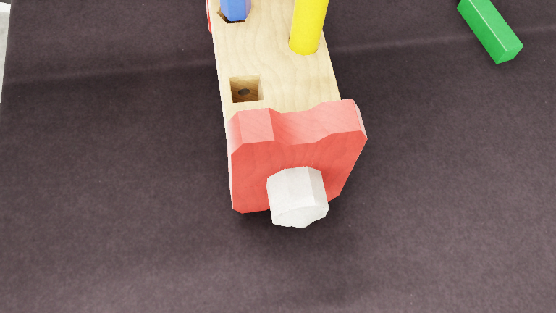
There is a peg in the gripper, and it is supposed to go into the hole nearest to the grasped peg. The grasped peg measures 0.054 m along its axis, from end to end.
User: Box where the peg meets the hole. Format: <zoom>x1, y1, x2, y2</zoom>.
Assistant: <zoom>180, 0, 280, 100</zoom>
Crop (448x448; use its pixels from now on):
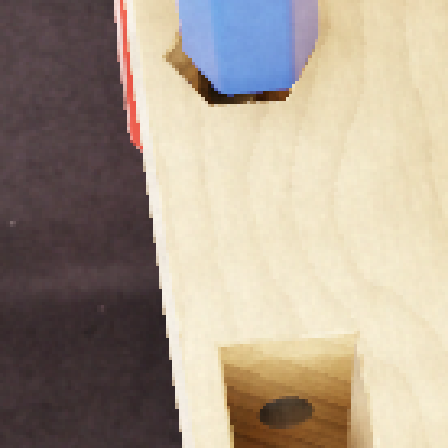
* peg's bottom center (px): (250, 40)
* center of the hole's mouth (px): (238, 52)
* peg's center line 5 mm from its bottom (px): (248, 17)
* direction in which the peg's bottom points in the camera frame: [-0.04, 0.26, 0.96]
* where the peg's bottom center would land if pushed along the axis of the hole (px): (250, 54)
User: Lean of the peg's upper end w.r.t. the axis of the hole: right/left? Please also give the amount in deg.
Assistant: left, 2 deg
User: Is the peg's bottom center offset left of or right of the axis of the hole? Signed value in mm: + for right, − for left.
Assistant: +1.5
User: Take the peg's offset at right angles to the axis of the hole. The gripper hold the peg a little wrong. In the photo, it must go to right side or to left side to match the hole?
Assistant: Left side
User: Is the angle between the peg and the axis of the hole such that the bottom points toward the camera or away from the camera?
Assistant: away
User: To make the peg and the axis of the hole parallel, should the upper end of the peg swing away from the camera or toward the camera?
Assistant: away
